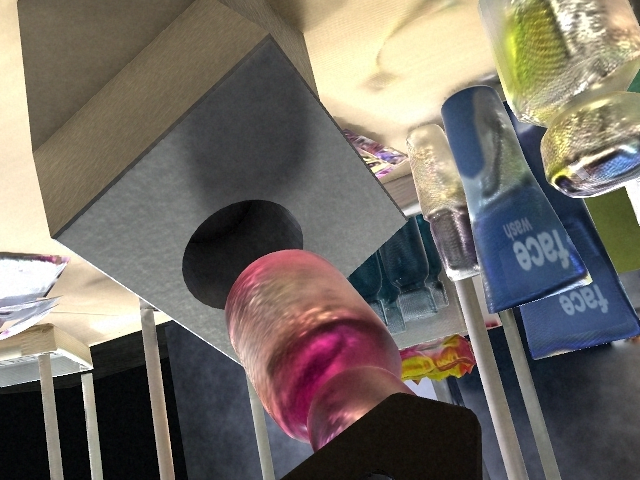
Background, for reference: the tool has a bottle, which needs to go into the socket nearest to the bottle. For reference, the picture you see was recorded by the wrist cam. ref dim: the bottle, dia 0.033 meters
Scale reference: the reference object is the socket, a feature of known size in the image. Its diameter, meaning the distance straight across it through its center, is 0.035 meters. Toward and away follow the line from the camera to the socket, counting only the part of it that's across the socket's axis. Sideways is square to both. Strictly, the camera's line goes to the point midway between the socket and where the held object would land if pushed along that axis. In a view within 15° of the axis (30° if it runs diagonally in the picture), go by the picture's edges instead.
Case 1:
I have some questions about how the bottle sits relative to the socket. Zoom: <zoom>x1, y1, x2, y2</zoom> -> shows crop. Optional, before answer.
<zoom>110, 100, 490, 480</zoom>
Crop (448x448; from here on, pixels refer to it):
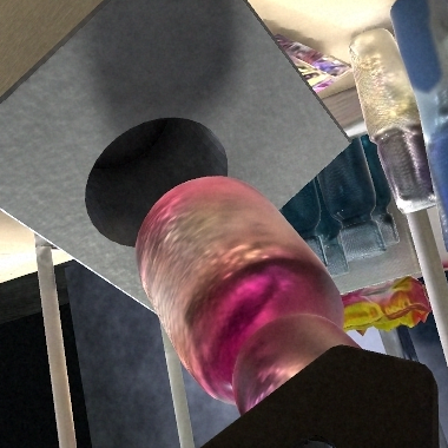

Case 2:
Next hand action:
Swing the bottle's back end 14° away from the viewer, pivoting on its leading end. Shift the bottle 1.4 mm to the left and 8.3 mm toward the viewer. Then slide it straight in.
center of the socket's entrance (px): (159, 185)
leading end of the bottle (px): (204, 238)
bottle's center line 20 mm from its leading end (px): (231, 280)
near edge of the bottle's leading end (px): (169, 187)
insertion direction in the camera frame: [-0.44, -0.49, 0.75]
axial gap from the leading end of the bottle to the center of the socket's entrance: 14.6 mm
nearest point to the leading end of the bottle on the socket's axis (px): (183, 219)
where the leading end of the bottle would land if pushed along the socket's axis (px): (180, 204)
